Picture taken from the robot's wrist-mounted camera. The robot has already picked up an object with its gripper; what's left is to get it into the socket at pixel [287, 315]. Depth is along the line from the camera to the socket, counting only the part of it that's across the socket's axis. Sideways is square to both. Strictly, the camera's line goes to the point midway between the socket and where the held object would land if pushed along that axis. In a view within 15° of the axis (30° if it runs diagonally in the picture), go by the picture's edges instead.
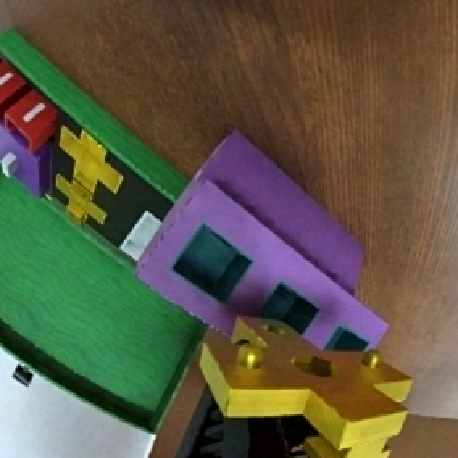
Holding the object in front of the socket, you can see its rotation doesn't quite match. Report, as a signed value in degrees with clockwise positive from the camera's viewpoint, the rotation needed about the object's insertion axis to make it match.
+22 degrees

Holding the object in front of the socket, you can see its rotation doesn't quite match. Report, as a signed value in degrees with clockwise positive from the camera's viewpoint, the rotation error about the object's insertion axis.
-22 degrees

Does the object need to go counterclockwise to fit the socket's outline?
No

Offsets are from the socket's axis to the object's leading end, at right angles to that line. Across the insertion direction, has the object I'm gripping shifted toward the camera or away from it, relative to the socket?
It has shifted toward the camera.

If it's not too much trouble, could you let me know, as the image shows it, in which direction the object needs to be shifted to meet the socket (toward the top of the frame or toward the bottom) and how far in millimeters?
Toward the top of the frame, 12.3 mm
